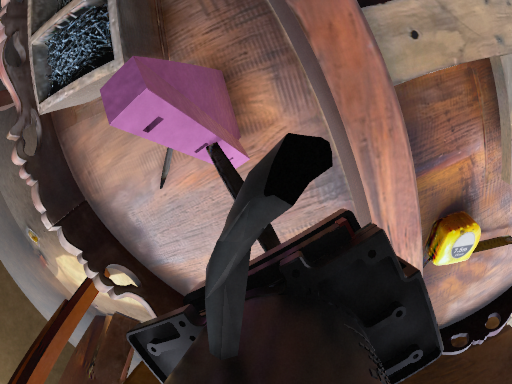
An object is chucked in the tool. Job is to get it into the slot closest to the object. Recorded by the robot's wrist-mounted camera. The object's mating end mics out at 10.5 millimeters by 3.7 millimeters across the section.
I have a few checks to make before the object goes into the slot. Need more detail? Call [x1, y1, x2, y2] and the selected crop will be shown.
[160, 120, 260, 220]
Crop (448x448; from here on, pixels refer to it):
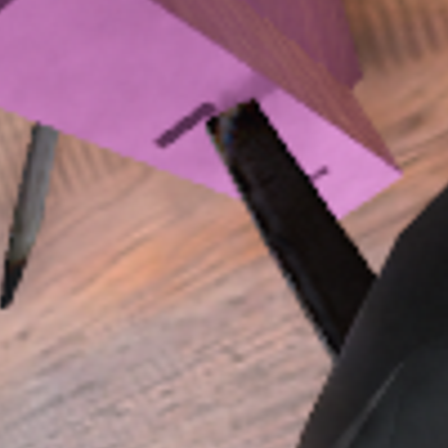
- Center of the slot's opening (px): [185, 125]
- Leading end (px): [229, 113]
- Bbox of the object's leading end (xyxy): [204, 96, 254, 130]
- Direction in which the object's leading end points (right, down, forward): [-0.52, -0.84, 0.16]
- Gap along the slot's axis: 1.3 mm
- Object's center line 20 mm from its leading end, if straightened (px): [289, 215]
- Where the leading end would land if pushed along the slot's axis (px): [226, 107]

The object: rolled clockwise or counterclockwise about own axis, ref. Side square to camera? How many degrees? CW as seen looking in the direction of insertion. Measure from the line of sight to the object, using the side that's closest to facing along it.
Hard to tell from this view: somewhere between 33° clockwise and 1° clockwise. A closer look or another angle would help.

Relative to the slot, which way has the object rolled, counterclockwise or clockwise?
Clockwise
